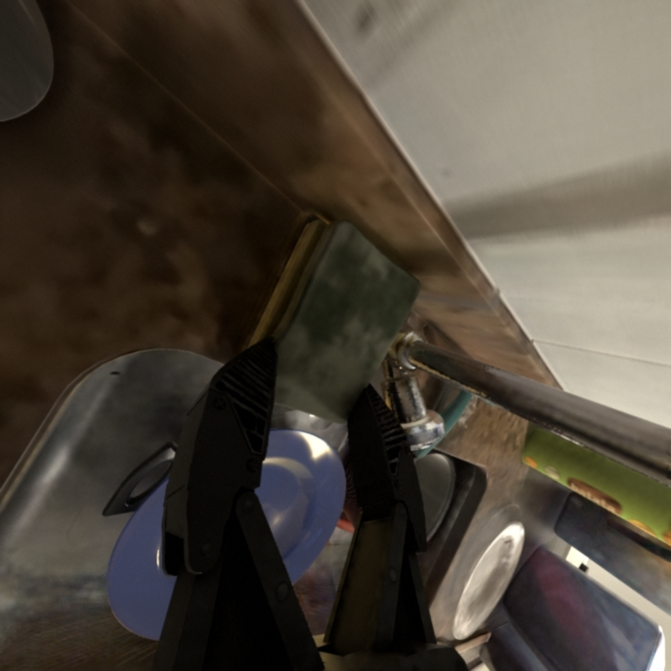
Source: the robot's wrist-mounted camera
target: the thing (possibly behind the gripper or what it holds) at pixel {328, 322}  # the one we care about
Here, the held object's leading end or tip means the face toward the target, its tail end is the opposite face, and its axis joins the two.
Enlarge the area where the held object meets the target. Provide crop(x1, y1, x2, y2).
crop(120, 120, 520, 520)
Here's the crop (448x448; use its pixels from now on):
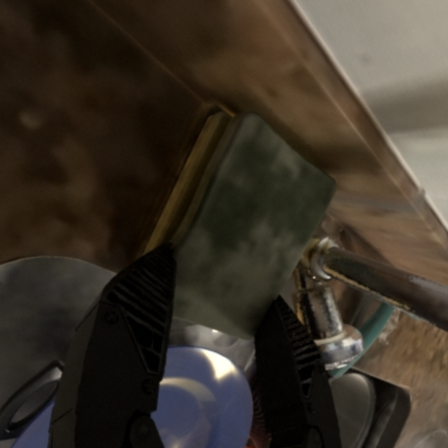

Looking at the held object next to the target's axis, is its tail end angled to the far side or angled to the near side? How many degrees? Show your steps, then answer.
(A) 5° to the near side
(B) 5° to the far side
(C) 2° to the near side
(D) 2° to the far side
If it were straight, the held object would be seen about 31° from end-on
It's seen about 29° from end-on
Its tail end leans 31 - 29 = 2° to the near side, so its leading end points to the far side
Answer: C

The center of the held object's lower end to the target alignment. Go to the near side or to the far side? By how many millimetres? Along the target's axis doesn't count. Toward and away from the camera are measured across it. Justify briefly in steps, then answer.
Leading end at (237, 232), target at (232, 226)
Gap along the axis ≈ 11.4 mm
Pushed straight on, it lands at (227, 228)
Its miss has a component of 3.9 px to the near side
Scale that way ≈ 1.41 px/mm
Offset = 3.9 / 1.41 = 2.8 mm
Answer: 2.8 mm to the far side

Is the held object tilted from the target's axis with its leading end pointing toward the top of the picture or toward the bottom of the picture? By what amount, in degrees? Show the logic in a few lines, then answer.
Leading end at (237, 232)
20 mm back along its center line: (252, 242)
If it were straight, that would be at (255, 239)
The difference has a component of 3.9 px toward the bottom of the picture
At about 1.93 px/mm, that's 3.9 / 1.93 = 2.0 mm
Its tail end leans asin(2.0 / 20) = 6° that way, so its leading end points toward the top of the picture
Answer: 6° up

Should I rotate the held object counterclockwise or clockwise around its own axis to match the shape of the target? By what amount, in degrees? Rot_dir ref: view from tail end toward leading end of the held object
0°

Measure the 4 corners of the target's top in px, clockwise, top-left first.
(221, 108), (308, 177), (242, 320), (135, 289)

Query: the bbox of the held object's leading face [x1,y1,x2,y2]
[139, 113, 318, 324]

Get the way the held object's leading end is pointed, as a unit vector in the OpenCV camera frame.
[-0.43, -0.29, 0.86]
